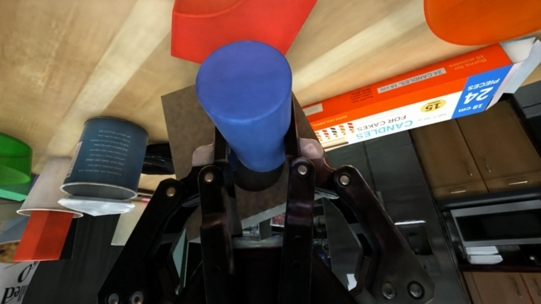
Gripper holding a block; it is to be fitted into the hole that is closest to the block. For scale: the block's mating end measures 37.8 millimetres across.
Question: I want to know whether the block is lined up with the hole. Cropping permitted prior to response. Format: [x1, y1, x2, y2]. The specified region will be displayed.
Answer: [130, 10, 370, 250]
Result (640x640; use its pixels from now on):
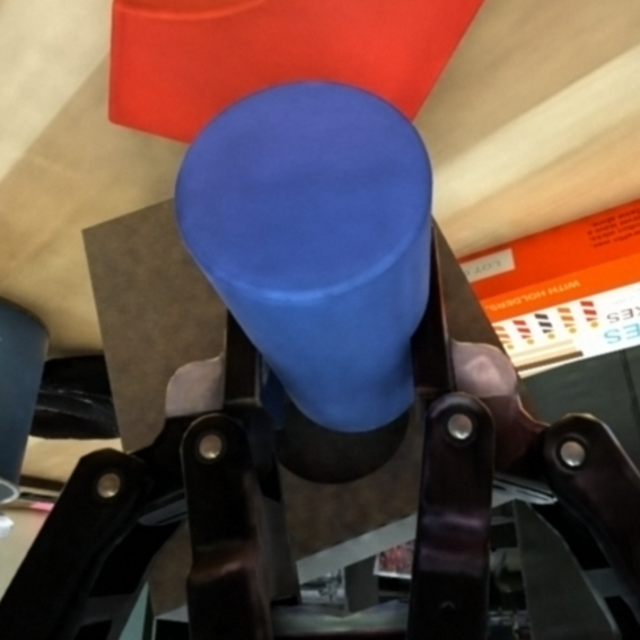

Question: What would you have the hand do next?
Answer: Swing the block's back end 6° to the far side, pivoting on its leading end. Move the block 9.1 mm left and 7.6 mm to the near side. Then slide it straight in.

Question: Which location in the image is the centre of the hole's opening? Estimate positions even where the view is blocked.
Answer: (335, 410)

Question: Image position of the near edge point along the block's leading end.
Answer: (378, 429)

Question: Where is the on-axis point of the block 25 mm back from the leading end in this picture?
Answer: (343, 325)

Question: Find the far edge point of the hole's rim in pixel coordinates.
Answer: (314, 349)

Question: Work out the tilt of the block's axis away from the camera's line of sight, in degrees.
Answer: 21

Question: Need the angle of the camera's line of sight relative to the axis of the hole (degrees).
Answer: 24

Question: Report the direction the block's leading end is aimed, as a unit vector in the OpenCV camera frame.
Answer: [0.07, 0.32, 0.95]

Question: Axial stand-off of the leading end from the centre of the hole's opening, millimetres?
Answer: 7.6 mm

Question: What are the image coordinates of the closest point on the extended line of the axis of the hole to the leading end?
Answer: (330, 400)

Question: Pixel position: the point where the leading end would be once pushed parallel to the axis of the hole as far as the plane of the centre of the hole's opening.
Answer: (358, 375)
